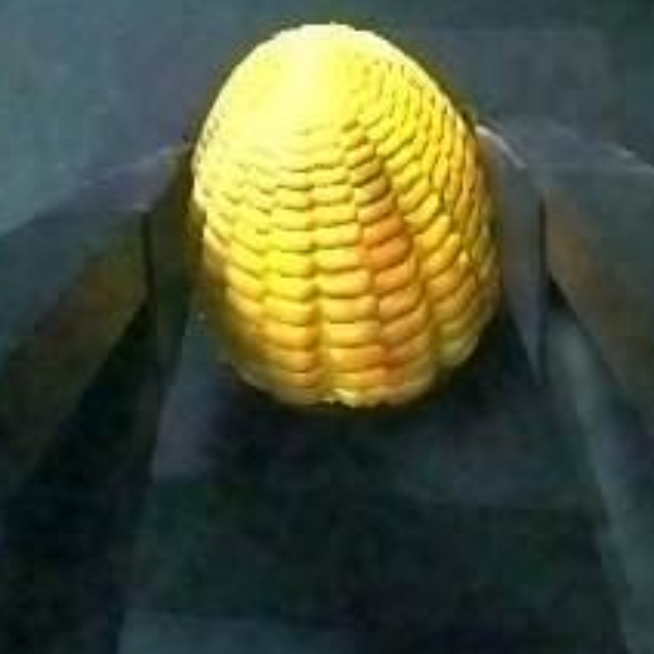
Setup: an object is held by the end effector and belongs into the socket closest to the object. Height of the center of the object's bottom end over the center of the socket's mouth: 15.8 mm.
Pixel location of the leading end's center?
(346, 259)
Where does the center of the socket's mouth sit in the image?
(347, 271)
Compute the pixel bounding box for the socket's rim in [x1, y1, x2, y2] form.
[203, 154, 495, 416]
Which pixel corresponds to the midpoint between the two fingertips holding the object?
(330, 138)
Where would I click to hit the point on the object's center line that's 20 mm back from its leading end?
(330, 163)
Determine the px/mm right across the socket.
6.9
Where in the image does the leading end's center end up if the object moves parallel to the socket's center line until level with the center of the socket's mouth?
(357, 327)
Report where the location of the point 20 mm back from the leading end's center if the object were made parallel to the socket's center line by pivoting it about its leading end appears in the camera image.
(330, 159)
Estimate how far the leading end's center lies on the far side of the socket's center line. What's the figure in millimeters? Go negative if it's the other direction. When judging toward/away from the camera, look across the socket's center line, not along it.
-8.9
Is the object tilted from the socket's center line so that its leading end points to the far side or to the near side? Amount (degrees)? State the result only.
2° to the far side
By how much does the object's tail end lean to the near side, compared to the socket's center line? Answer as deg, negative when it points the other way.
2
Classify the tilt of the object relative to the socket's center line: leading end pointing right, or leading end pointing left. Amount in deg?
0°
